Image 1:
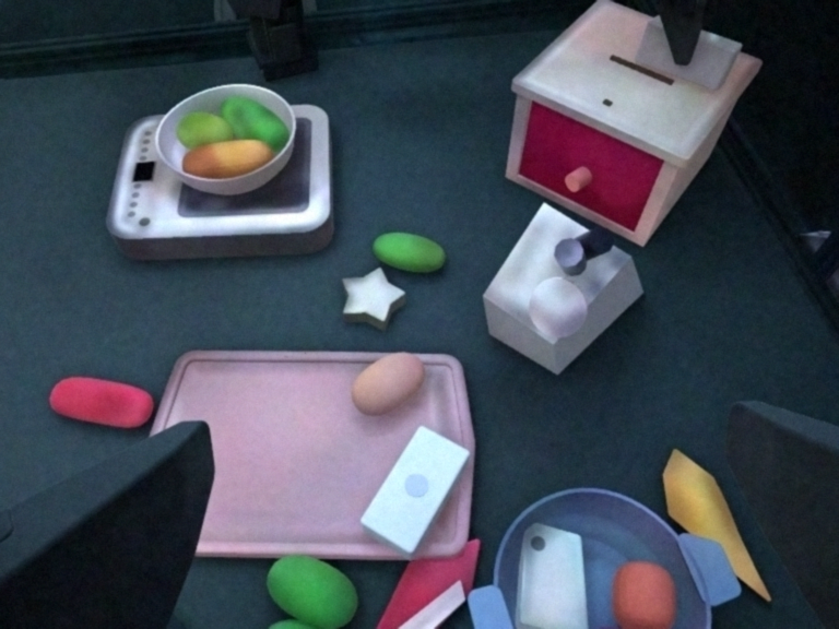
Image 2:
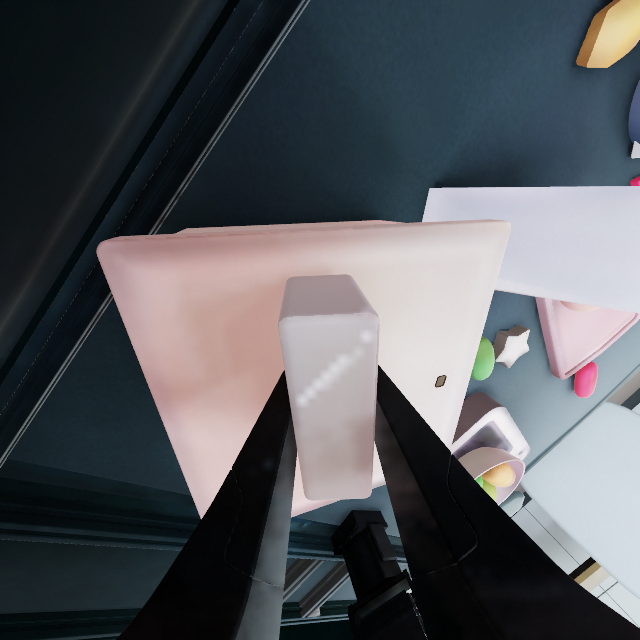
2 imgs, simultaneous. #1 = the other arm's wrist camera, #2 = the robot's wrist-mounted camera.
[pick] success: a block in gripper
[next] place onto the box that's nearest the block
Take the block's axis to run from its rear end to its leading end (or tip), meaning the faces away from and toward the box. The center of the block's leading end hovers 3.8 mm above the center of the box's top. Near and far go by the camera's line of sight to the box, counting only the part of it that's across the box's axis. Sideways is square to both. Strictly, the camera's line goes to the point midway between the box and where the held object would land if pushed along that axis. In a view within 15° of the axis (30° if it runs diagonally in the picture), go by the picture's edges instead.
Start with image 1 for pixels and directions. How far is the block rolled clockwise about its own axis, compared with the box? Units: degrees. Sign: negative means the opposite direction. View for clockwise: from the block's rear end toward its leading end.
-2

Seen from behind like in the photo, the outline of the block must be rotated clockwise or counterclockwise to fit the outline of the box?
clockwise

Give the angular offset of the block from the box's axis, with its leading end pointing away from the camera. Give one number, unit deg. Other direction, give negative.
-15

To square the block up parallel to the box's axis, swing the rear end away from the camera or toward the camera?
toward

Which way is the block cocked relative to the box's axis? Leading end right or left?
left

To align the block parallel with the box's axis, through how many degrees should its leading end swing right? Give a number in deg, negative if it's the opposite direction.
2
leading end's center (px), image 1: (678, 71)
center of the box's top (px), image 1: (639, 70)
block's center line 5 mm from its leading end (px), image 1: (681, 66)
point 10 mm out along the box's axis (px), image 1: (642, 59)
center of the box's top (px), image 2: (348, 401)
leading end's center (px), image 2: (325, 361)
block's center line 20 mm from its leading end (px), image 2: (328, 397)
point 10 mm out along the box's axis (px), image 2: (357, 417)
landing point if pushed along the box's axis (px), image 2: (322, 356)
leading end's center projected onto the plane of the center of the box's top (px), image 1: (677, 75)

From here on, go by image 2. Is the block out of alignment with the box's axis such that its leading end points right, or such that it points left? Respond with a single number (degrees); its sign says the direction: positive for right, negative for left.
14

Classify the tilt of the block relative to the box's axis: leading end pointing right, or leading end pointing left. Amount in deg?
14° right
